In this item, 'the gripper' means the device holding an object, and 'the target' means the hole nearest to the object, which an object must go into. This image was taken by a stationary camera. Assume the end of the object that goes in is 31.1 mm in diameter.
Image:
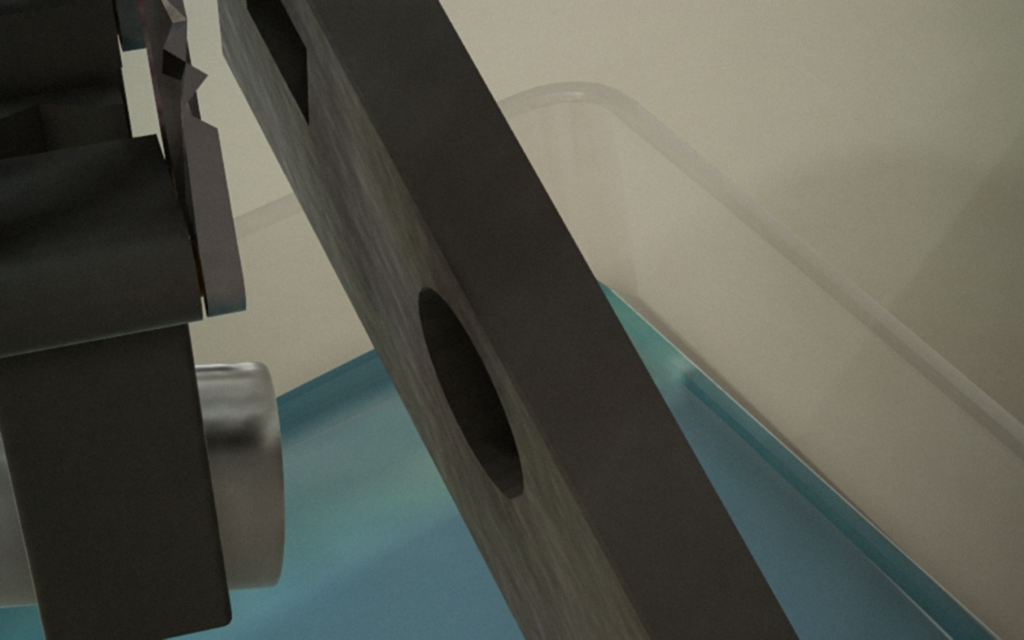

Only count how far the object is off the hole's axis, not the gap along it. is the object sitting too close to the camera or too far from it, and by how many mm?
too far from the camera, 2.1 mm

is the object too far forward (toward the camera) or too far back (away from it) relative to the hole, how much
too far back, 2.1 mm

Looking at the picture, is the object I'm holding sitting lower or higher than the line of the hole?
higher

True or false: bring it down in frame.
True

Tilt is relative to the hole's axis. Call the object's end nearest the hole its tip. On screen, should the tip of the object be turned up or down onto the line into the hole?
up
